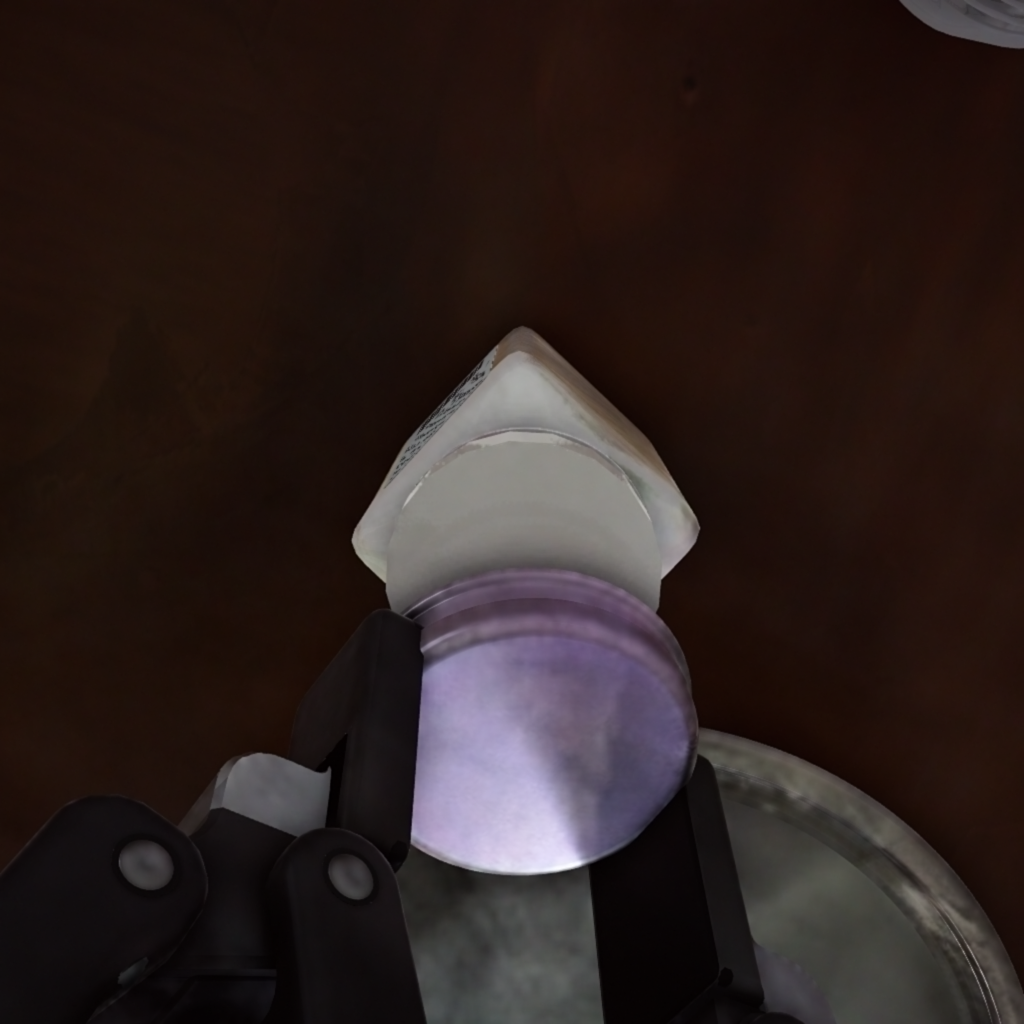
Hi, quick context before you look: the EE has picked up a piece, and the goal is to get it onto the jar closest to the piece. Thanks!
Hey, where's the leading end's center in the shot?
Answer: (523, 704)
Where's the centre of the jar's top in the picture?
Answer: (523, 577)
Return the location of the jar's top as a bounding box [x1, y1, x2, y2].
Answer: [385, 441, 660, 707]
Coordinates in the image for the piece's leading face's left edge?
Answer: (353, 711)
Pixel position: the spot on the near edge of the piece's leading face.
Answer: (532, 562)
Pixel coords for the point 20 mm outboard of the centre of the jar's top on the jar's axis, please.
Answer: (521, 621)
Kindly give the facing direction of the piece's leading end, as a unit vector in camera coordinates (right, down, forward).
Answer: [-0.08, -0.51, 0.85]
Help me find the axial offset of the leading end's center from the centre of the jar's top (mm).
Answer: 12.0 mm
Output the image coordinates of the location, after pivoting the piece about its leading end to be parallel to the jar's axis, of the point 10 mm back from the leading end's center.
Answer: (522, 734)
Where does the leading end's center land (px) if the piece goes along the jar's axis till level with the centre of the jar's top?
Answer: (523, 673)
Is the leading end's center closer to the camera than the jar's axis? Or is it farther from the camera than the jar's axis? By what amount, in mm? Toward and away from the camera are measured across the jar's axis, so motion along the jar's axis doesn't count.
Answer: Farther, 14.0 mm
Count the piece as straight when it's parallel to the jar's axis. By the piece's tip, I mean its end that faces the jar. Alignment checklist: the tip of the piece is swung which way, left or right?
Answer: left
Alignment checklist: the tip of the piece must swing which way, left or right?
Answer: right
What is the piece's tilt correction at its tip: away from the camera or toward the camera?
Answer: The tip needs 18° away from the camera.
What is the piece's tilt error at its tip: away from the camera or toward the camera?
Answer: The tip is off by 18° toward the camera.
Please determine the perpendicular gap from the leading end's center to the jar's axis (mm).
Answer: 14.0 mm
